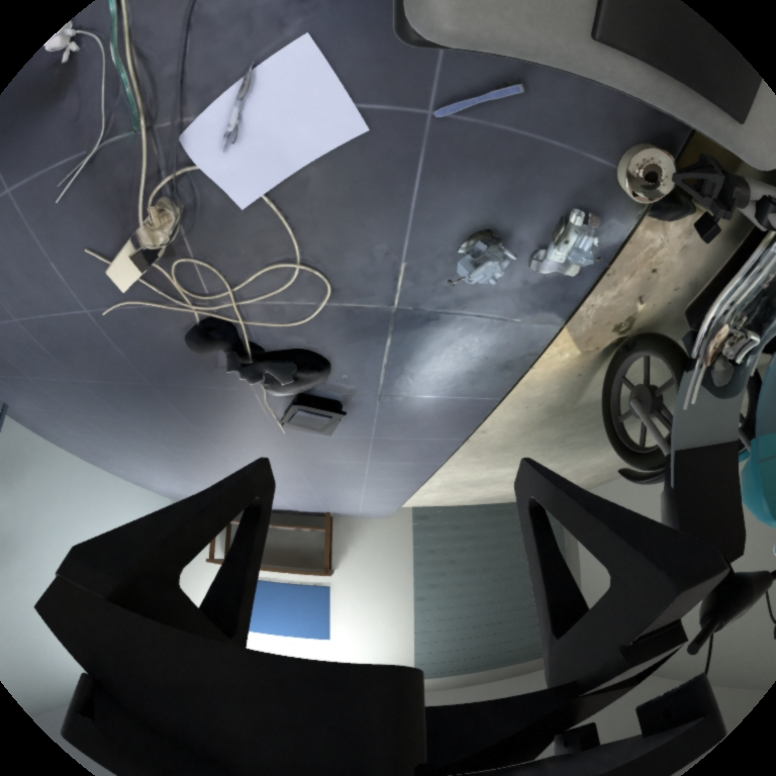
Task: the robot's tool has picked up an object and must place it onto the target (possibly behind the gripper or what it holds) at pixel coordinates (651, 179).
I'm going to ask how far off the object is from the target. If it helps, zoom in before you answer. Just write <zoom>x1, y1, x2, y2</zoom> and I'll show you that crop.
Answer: <zoom>570, 80, 700, 210</zoom>
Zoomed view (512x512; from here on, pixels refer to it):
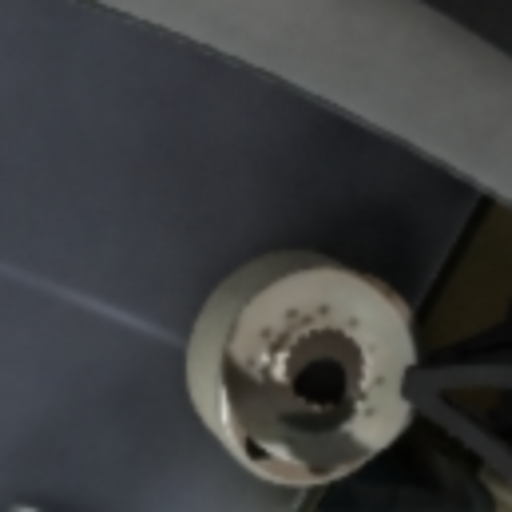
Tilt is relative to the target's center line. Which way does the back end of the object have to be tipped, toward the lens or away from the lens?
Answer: Away from the lens
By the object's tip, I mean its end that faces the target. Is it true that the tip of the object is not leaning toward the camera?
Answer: Yes
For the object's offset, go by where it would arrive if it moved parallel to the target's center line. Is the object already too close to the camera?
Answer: Yes
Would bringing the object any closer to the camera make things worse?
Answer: Yes
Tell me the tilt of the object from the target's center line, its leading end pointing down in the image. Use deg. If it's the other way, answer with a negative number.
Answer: -7
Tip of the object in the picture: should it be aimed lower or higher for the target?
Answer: lower
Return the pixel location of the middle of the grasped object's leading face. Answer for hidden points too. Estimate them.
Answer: [326, 368]
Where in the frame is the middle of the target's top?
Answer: [321, 390]
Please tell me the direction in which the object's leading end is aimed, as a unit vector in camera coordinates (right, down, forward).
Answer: [0.18, -0.90, 0.40]
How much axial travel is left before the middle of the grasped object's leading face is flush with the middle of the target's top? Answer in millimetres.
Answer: 26.3 mm
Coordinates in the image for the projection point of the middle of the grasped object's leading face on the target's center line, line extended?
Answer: [355, 423]
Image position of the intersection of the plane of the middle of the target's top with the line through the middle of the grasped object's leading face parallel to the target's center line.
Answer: [291, 336]
